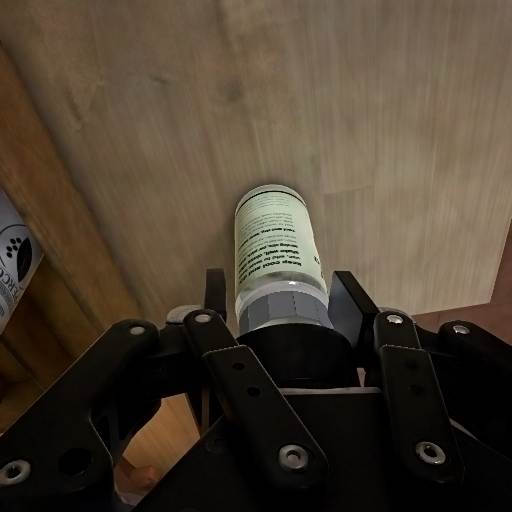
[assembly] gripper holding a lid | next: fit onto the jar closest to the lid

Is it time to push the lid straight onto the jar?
No. Tilt the lid's rear end 8 deg toward the camera, pivoting on its leading end. Shift the lid 0.002 m right and 0.027 m away from the camera. Then slide it straight on.
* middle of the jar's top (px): (287,347)
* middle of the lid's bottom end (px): (284,360)
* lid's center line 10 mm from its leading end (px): (288,386)
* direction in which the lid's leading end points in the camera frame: [-0.06, -0.73, 0.68]
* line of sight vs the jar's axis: 52 deg
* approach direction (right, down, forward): [-0.05, -0.64, 0.77]
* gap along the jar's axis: 0.027 m
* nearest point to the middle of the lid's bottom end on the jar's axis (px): (294,400)
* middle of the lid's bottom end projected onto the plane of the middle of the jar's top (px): (277,306)
